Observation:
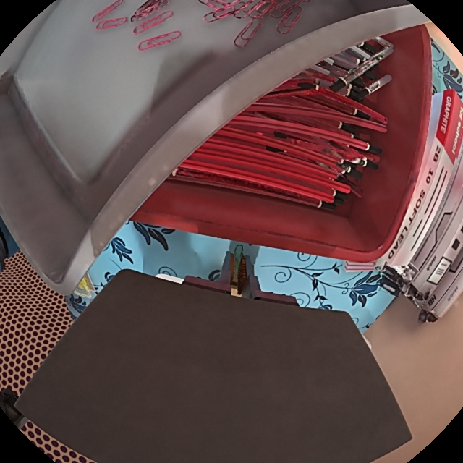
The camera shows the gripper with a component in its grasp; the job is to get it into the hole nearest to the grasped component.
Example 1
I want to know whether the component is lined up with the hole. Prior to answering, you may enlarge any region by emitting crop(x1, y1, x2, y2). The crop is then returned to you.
crop(180, 220, 280, 320)
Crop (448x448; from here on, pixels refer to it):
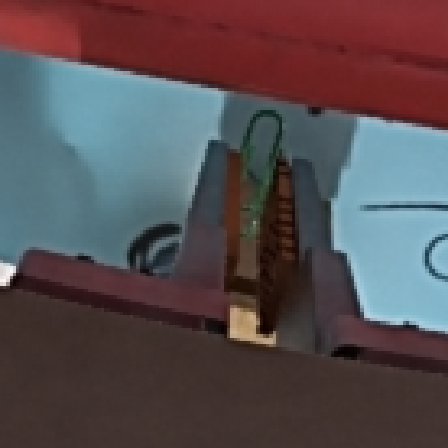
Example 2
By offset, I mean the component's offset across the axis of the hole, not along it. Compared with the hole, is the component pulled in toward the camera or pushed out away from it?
Pulled in
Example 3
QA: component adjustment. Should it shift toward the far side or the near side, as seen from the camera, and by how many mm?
Far side, 7.6 mm
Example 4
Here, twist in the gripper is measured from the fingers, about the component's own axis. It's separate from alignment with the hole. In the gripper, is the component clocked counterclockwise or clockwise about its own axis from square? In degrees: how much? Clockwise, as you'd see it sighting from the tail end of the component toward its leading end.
Can't tell exactly from this view: somewhere between 22° clockwise and 11° counterclockwise. I'd look again from closer, or from another side.
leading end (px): [233, 238]
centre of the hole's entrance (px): [244, 285]
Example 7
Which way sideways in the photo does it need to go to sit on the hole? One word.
right
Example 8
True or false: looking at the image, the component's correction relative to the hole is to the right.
True
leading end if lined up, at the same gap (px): [266, 227]
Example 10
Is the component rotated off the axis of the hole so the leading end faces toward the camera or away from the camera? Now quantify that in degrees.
6° toward
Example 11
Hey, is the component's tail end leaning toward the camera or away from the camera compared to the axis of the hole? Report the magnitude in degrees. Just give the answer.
6° away
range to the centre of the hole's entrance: 20.0 cm
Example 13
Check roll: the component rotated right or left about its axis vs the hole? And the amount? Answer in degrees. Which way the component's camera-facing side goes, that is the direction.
Can't tell exactly from this view: probably between 17° left and 16° right. I'd look again from closer, or from another side.
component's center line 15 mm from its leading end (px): [254, 175]
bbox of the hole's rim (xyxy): [215, 270, 272, 301]
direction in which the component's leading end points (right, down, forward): [-0.27, 0.90, 0.34]
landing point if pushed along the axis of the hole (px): [212, 298]
